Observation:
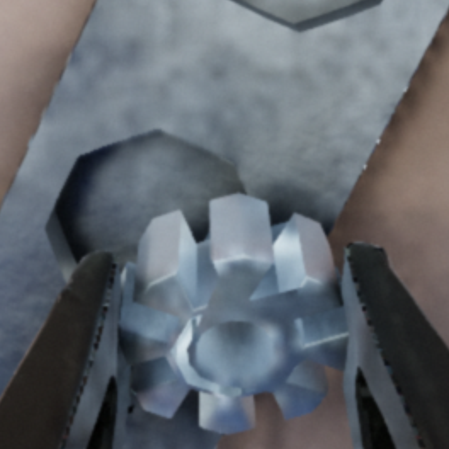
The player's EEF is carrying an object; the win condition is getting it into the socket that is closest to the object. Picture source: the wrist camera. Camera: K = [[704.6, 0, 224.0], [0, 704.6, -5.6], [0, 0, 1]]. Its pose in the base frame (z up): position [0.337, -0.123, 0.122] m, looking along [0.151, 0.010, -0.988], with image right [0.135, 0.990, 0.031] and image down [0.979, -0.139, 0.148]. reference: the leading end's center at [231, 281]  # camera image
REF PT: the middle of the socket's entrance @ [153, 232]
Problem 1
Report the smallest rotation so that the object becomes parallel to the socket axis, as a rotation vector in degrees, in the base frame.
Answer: [-2, -14, 0]
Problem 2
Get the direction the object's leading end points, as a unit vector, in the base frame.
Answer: [-0.25, 0.03, -0.97]
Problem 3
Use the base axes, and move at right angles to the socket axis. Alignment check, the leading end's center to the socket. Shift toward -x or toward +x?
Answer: -x
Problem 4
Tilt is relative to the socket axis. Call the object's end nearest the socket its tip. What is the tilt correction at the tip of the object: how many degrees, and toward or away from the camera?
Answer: 14° away from the camera
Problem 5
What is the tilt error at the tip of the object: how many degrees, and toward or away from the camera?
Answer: 14° toward the camera
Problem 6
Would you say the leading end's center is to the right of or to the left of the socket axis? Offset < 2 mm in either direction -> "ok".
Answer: Right
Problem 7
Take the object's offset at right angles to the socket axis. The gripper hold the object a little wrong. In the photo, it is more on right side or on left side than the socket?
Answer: Right side
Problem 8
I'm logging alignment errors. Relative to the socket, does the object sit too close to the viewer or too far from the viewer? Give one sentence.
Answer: It sits too far from the viewer.
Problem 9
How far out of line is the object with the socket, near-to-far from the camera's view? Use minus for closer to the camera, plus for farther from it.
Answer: +3 mm
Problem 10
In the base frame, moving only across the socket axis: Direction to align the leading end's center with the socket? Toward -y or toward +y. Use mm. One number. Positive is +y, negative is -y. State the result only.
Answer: -11
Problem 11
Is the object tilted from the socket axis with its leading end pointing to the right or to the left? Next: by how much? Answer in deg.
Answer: Left, 1°
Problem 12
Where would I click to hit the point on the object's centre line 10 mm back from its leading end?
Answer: [234, 339]
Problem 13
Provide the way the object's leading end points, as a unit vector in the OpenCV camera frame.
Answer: [-0.03, -0.39, 0.92]
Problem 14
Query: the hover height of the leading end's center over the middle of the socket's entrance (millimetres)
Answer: 9 mm
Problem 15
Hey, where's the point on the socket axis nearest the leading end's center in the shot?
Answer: [148, 263]
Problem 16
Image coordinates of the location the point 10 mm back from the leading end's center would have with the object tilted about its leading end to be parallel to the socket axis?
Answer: [234, 323]
